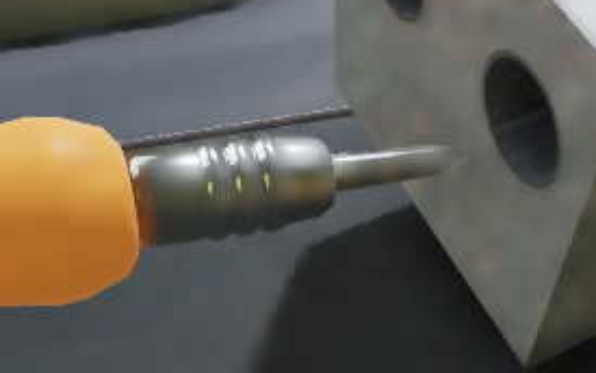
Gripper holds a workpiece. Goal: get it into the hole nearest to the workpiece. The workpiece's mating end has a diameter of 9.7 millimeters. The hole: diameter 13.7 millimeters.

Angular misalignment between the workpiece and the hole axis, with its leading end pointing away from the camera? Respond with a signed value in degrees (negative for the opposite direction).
3
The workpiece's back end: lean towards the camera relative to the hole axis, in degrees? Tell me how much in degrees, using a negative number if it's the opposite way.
3
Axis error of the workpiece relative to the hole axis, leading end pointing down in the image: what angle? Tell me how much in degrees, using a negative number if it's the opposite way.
12
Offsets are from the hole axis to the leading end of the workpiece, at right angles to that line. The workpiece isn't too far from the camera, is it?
Yes, it is.
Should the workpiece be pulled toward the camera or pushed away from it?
pulled
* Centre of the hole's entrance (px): [519, 120]
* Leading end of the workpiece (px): [466, 155]
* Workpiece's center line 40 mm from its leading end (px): [69, 208]
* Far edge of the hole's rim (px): [492, 131]
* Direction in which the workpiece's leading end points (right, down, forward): [0.90, -0.17, 0.39]
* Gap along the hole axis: 5.8 mm
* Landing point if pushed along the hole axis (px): [511, 137]
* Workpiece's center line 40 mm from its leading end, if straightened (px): [96, 298]
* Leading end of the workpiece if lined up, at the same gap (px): [472, 138]
